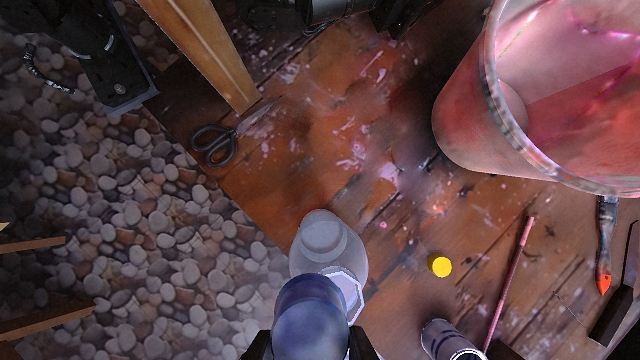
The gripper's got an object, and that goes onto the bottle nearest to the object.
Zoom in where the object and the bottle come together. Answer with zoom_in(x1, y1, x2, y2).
zoom_in(200, 150, 410, 360)
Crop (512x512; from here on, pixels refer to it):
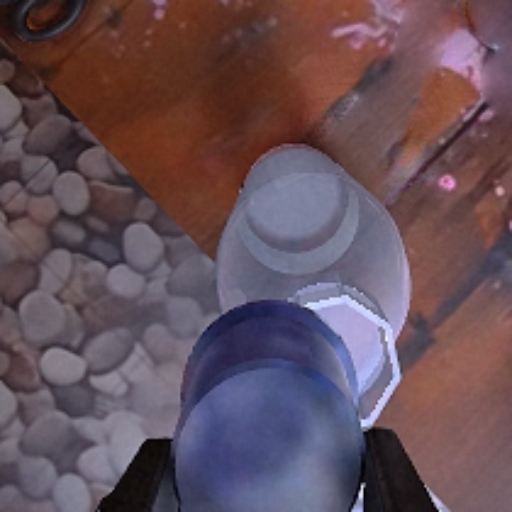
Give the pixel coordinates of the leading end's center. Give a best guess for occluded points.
[269, 387]
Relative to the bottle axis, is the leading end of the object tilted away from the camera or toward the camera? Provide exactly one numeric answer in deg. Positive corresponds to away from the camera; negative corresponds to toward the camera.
-2
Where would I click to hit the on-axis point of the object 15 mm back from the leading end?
[268, 441]
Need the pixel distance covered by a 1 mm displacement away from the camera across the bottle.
5.2
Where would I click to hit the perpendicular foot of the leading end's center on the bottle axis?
[336, 377]
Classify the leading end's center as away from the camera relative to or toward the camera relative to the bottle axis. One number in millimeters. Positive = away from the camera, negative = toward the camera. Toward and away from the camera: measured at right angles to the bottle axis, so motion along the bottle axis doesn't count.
0.3
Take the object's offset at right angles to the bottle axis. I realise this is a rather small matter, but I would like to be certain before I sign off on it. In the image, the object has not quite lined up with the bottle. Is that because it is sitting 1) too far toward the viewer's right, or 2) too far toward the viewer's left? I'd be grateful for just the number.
2
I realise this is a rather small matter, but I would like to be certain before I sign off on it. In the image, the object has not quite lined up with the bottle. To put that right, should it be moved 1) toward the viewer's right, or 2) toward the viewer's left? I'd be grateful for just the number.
1
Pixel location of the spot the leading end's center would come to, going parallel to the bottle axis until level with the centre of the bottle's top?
[270, 375]
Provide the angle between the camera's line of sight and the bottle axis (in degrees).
26
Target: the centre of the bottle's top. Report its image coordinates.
[333, 365]
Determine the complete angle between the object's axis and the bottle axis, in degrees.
2
